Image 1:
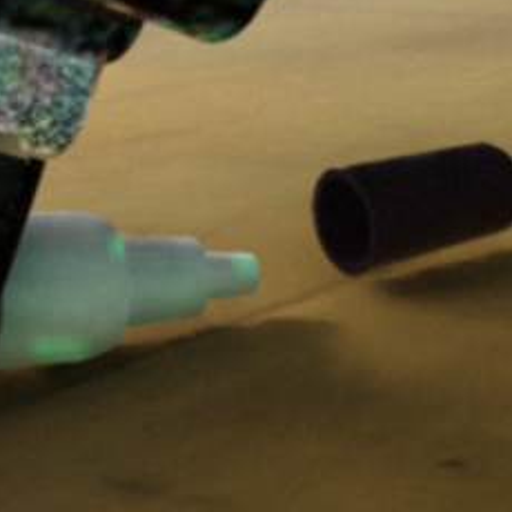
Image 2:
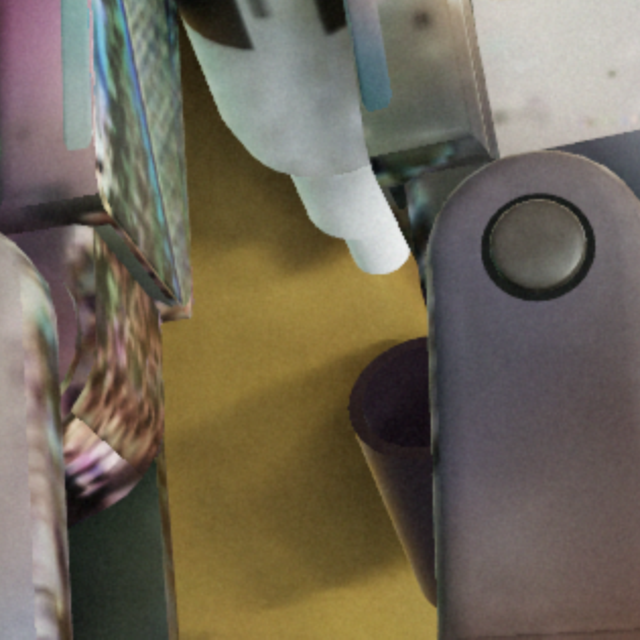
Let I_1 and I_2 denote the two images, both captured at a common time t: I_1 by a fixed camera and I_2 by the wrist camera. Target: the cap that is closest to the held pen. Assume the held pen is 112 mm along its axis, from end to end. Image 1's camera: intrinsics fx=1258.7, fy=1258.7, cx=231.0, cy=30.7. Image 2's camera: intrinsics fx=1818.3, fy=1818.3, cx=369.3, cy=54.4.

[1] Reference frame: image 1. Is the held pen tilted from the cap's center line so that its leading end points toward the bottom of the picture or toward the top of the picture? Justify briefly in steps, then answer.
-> Leading end at (249, 273)
20 mm back along its center line: (104, 283)
If it were straight, that would be at (106, 309)
The difference has a component of 26.0 px toward the top of the picture
At about 8.6 px/mm, that's 26.0 / 8.6 = 3.0 mm
Its tail end leans asin(3.0 / 20) = 9° that way, so its leading end points toward the bottom of the picture
Answer: Down
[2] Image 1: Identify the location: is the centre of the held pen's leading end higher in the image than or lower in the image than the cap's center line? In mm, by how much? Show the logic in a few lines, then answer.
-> Leading end at (249, 273), cap at (343, 221)
Gap along the axis ≈ 15.1 mm
Pushed straight in, it lands at (346, 249)
Its miss has a component of 27.4 px toward the bottom of the picture
Scale that way ≈ 7.69 px/mm
Offset = 27.4 / 7.69 = 3.6 mm
Answer: Lower, 3.6 mm
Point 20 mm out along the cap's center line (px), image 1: (212, 252)
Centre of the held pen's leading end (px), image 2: (381, 251)
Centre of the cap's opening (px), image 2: (425, 395)
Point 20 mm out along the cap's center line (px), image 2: (374, 239)
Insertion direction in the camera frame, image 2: [0.23, 0.77, 0.60]
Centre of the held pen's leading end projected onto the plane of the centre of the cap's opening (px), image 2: (419, 365)
